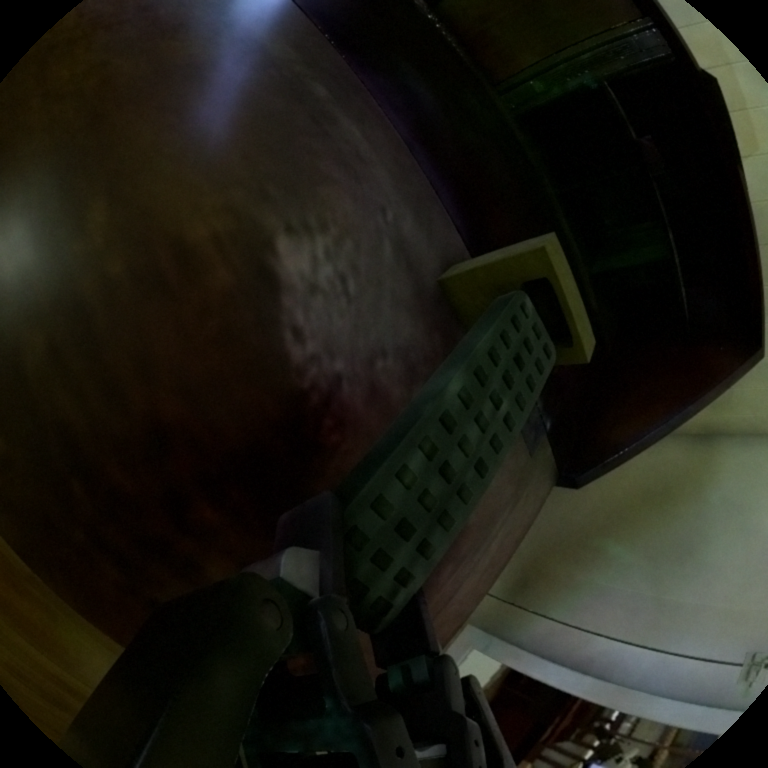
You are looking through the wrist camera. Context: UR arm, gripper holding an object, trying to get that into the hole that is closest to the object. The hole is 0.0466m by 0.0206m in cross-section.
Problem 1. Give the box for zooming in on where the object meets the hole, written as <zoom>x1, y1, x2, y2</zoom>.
<zoom>220, 210, 660, 650</zoom>
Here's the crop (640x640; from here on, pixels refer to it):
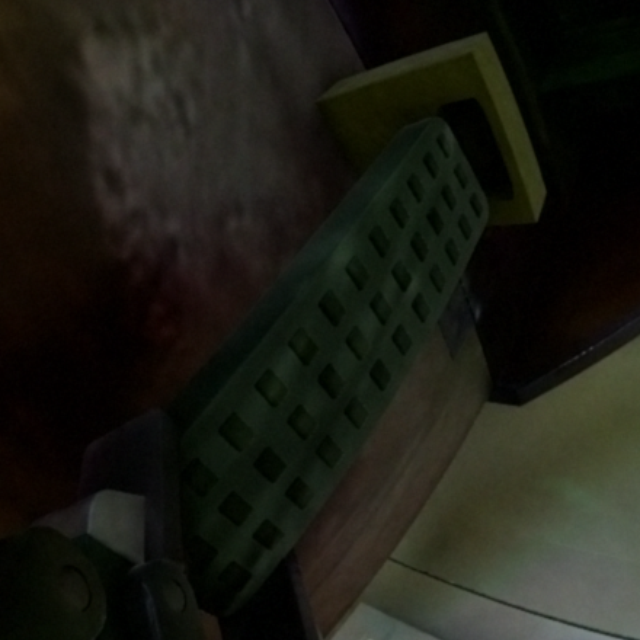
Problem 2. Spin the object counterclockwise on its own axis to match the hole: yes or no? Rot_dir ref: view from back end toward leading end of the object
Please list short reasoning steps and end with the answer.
Across its leading end, its midline runs from (425, 122) to (471, 207)
Matched to the hole, that would run from (429, 121) to (467, 207)
So it's rolled about 6° counterclockwise
So: no
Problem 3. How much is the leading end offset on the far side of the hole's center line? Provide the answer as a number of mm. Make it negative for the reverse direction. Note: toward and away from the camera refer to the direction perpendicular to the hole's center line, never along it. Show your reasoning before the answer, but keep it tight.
Leading end at (449, 166), hole at (476, 153)
Gap along the axis ≈ 13.5 mm
Pushed straight in, it lands at (460, 148)
Its miss has a component of 3.2 px away from the camera
Scale that way ≈ 1.98 px/mm
Offset = 3.2 / 1.98 = 1.6 mm
So: 1.6
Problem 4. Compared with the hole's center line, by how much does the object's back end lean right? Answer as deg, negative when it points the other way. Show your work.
Leading end at (449, 166)
50 mm back along its center line: (396, 251)
If it were straight, that would be at (397, 252)
The difference has a component of 1.0 px left
At about 3.15 px/mm, that's 1.0 / 3.15 = 0.3 mm
Its back end leans asin(0.3 / 50) = 0° that way
So: 0
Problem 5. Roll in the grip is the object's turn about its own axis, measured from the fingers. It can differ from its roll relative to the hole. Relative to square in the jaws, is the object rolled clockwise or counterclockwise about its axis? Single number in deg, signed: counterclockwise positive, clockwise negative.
7
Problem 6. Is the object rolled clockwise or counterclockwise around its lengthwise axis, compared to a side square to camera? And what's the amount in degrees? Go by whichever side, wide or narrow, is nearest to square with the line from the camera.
clockwise, 36 degrees
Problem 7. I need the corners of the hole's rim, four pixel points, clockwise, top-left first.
(431, 107), (477, 96), (517, 199), (473, 203)
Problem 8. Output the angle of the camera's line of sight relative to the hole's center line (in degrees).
36 degrees
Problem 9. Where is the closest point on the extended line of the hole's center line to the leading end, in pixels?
(466, 172)
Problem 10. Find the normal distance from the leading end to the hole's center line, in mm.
7.0 mm
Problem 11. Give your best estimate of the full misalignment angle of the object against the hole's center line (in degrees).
0 degrees
